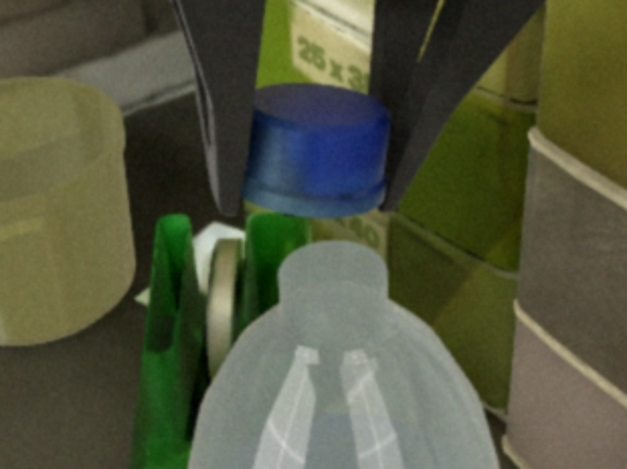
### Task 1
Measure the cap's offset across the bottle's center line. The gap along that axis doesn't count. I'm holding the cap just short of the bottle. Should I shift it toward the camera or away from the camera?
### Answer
I should shift it toward the camera.
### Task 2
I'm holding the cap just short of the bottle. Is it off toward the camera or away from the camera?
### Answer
It's off away from the camera.
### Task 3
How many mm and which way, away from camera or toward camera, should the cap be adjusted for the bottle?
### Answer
3.5 mm toward the camera.
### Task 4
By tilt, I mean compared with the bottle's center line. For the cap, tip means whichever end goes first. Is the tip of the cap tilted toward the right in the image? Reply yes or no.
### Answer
no
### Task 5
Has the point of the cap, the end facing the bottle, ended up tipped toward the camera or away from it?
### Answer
Toward the camera
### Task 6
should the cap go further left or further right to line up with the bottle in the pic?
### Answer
further right
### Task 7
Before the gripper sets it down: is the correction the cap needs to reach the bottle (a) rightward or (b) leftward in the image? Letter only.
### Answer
a
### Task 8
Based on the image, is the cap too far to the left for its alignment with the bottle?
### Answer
Yes
